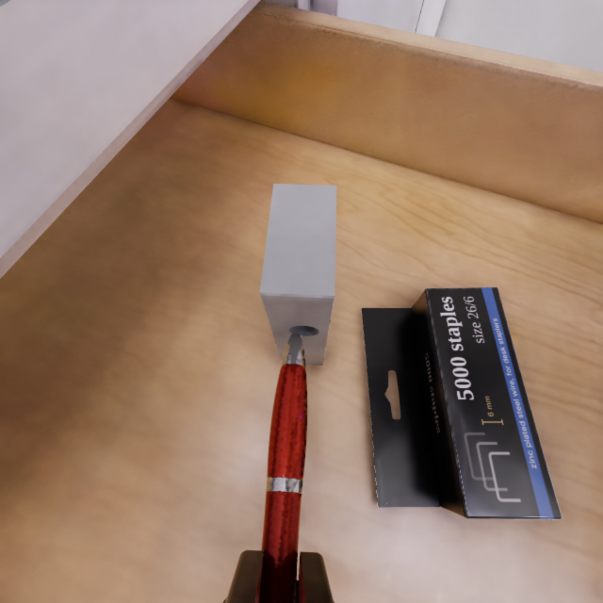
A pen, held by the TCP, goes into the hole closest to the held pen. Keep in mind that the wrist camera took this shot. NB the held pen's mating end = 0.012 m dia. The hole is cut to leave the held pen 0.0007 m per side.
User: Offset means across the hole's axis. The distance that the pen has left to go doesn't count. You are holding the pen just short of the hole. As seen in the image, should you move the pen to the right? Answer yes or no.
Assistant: Yes
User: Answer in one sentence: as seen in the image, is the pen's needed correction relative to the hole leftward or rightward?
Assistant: Its needed correction is rightward.
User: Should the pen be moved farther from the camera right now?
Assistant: Yes
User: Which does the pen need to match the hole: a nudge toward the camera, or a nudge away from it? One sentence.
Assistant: It needs a nudge away from the camera.
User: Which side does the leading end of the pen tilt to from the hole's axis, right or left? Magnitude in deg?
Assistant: 0°
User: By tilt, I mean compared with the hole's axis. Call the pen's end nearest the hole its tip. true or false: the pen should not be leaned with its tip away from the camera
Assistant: true
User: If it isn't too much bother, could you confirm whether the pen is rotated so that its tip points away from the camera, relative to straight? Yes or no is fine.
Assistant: Yes
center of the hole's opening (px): (304,331)
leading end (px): (295,334)
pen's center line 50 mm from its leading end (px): (285,469)
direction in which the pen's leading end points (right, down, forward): [0.06, -0.83, 0.55]
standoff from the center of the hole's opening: 3 mm
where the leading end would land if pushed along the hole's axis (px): (296,328)
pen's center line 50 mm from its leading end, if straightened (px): (286,469)
